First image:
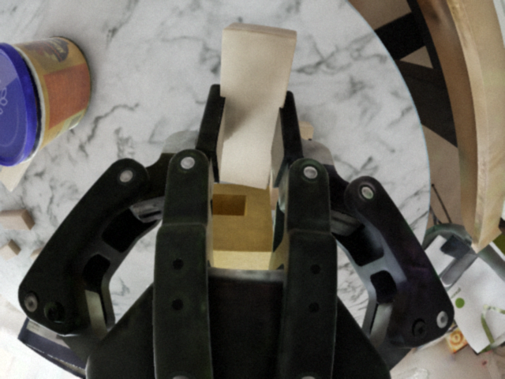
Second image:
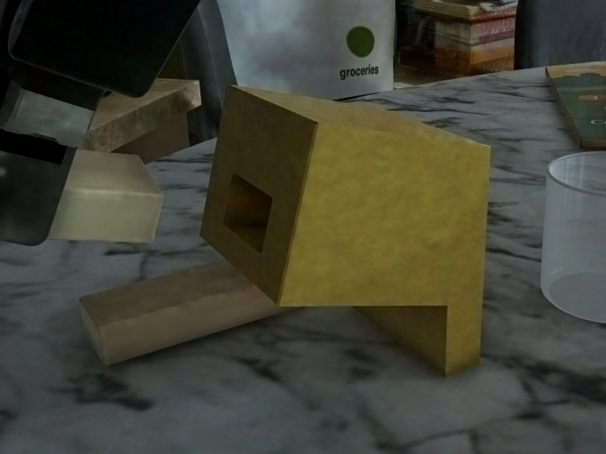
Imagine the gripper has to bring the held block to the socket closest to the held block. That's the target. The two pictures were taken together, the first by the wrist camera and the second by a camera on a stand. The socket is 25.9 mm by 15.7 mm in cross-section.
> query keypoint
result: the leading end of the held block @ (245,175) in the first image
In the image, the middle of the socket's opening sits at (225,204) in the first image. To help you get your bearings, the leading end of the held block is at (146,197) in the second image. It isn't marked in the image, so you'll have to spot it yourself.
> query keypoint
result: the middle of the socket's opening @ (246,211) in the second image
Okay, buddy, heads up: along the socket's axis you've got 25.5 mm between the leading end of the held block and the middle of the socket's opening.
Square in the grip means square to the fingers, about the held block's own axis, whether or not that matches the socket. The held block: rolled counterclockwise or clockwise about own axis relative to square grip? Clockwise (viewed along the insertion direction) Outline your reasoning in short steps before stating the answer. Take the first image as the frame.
Across its leading end, its midline runs from (222,171) to (268,180)
Square in the fingers, that would run from (222,174) to (268,177)
So it's rolled about 10° clockwise
=> Clockwise

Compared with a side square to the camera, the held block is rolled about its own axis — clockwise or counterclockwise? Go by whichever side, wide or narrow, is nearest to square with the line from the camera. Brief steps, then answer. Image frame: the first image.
Across its leading end, its midline runs from (222,171) to (268,180)
Square to the camera, that would run from (222,173) to (268,178)
So it's rolled about 7° clockwise
=> Clockwise

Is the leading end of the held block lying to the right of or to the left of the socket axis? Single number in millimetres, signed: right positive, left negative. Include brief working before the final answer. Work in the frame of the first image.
Leading end at (245,175), socket at (225,204)
Gap along the axis ≈ 25.5 mm
Pushed straight in, it lands at (242,203)
Its miss has a component of 17.0 px right
Scale that way ≈ 1.63 px/mm
Offset = 17.0 / 1.63 = 10.4 mm
=> 10.4

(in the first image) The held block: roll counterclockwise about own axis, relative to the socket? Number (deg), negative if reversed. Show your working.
Across its leading end, its midline runs from (222,171) to (268,180)
Matched to the socket, that would run from (222,174) to (268,176)
So it's rolled about 11° clockwise
=> -11

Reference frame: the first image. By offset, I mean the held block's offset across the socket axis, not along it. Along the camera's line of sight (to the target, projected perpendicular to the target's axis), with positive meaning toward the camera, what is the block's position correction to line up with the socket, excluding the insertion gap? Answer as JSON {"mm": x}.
{"mm": 1.1}

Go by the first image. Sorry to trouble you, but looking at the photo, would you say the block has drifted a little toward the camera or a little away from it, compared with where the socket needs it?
away

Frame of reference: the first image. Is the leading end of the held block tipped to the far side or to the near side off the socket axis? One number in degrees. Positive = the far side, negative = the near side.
-1

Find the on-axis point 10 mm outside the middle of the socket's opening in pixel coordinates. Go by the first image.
(225,194)

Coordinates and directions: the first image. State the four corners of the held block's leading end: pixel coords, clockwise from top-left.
(226,162), (269,170), (266,190), (219,181)

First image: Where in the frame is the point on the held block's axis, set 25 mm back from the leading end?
(249,138)

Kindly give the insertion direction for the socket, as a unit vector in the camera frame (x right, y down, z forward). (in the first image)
[-0.09, 0.64, 0.77]

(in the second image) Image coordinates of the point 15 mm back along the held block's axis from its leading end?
(91,194)

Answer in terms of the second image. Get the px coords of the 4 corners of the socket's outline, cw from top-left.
(232,172), (272,198), (261,254), (223,223)

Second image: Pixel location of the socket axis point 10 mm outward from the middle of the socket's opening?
(213,209)

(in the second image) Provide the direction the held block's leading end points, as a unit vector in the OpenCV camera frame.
[0.86, 0.04, 0.51]

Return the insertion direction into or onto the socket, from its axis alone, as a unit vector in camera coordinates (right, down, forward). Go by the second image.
[0.85, 0.05, 0.52]

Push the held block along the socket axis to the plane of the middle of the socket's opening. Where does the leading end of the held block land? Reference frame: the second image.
(230,203)
